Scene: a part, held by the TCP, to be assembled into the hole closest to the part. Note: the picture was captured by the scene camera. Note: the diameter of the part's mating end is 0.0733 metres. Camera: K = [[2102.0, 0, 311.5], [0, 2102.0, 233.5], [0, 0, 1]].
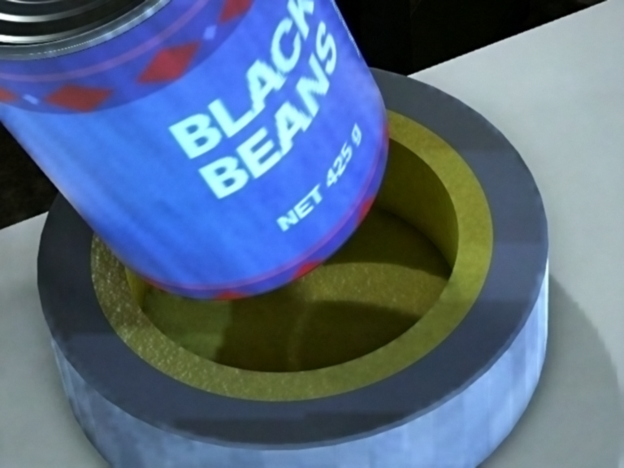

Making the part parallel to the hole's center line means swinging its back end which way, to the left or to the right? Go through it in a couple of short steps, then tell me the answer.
Lower end at (238, 158)
50 mm back along its center line: (167, 52)
If it were straight, that would be at (214, 0)
The difference has a component of 53.4 px to the left
At about 4.65 px/mm, that's 53.4 / 4.65 = 11.5 mm
Its back end leans asin(11.5 / 50) = 13° that way, so its lower end points to the right
=> Right
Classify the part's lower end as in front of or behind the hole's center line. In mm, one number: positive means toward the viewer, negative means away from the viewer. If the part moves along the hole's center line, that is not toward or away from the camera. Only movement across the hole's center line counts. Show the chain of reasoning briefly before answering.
Lower end at (238, 158), hole at (290, 239)
Gap along the axis ≈ 14.6 mm
Pushed straight in, it lands at (244, 200)
Its miss has a component of 44.3 px away from the viewer
Scale that way ≈ 3.13 px/mm
Offset = 44.3 / 3.13 = 14.2 mm
=> -14.2
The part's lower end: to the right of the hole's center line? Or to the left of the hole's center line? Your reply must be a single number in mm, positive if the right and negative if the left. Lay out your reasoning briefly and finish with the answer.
Lower end at (238, 158), hole at (290, 239)
Gap along the axis ≈ 14.6 mm
Pushed straight in, it lands at (244, 200)
Its miss has a component of 40.1 px to the left
Scale that way ≈ 4.22 px/mm
Offset = 40.1 / 4.22 = 9.5 mm
=> -9.5
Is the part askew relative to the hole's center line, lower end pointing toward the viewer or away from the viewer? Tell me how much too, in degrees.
Away, 13 degrees
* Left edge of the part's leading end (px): (93, 197)
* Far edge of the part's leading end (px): (213, 32)
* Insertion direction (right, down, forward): [0.08, 0.66, 0.75]
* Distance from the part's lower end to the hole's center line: 17.0 mm
